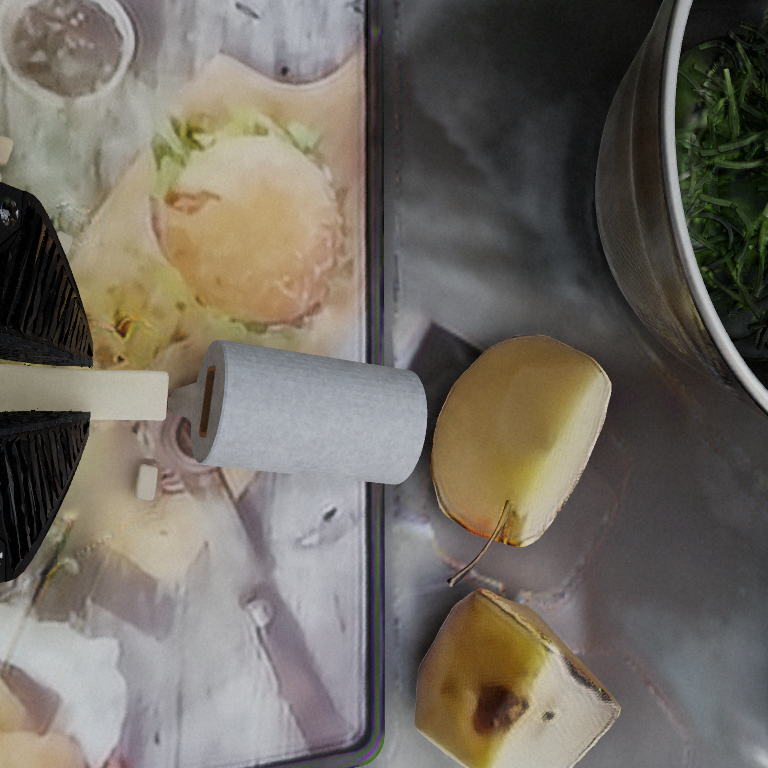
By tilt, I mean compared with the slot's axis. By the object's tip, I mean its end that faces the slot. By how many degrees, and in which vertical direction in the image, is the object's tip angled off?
6° up
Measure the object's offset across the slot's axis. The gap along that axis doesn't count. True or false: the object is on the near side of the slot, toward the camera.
False
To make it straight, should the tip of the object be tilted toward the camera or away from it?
The tip should be tilted 2° away from the camera.
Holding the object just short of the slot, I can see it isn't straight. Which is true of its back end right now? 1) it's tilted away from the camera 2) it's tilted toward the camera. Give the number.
1
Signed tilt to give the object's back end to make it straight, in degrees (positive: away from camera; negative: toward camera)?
-2°
